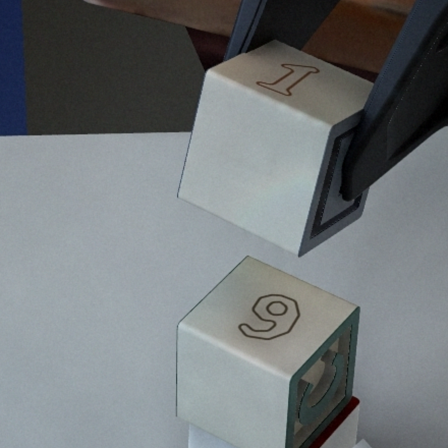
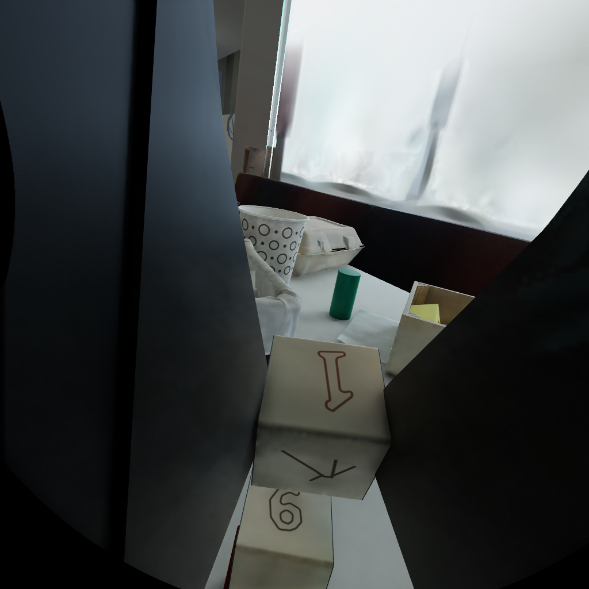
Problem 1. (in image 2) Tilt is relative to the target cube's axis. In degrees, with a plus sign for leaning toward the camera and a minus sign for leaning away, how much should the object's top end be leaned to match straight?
-17°
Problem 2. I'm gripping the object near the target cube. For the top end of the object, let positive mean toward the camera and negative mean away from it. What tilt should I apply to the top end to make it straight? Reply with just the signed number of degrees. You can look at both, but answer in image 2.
-17
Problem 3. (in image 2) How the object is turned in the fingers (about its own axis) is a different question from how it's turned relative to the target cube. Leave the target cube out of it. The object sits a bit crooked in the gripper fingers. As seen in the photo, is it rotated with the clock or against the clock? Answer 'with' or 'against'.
against
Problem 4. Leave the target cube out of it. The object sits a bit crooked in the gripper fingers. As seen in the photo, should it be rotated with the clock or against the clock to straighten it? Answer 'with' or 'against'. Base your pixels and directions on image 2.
with
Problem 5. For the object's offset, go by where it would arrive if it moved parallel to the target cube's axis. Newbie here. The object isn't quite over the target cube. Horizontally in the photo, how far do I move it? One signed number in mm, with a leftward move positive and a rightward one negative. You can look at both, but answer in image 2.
+1.6 mm
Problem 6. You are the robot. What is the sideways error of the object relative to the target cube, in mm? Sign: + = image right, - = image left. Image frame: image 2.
+1.6 mm
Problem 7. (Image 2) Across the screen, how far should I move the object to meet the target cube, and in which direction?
1.6 mm to the left
